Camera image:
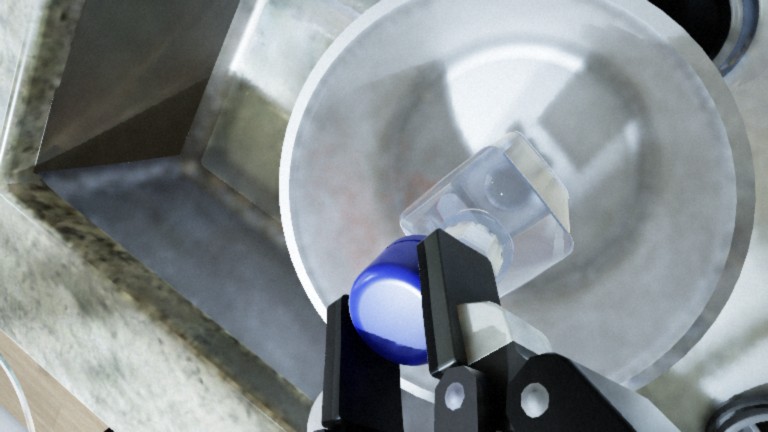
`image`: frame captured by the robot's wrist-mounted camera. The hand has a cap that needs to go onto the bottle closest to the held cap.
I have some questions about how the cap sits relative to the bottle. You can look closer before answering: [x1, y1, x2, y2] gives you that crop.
[310, 220, 500, 410]
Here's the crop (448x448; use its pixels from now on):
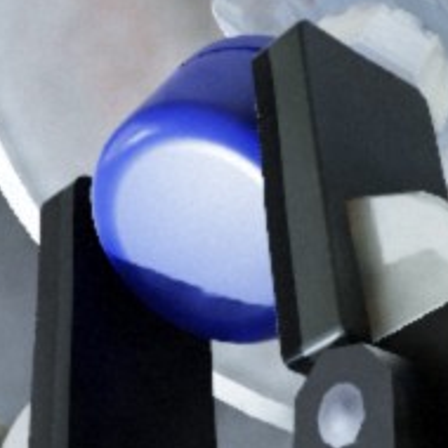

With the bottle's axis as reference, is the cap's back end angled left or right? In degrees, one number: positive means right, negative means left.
-6

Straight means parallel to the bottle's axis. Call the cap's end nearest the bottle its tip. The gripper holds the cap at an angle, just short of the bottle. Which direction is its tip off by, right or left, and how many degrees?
Right, 6 degrees

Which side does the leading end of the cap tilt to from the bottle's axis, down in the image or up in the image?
Up

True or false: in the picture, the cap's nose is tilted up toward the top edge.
True

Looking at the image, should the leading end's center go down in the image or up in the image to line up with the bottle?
Down

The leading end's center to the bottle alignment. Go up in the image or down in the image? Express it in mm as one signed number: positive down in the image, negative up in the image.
3.7
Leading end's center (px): [271, 149]
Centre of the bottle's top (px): [350, 117]
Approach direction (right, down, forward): [0.34, -0.22, 0.91]
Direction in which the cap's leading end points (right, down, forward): [0.43, -0.33, 0.84]
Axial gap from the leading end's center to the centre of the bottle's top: 25.2 mm
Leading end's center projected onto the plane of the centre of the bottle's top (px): [315, 89]
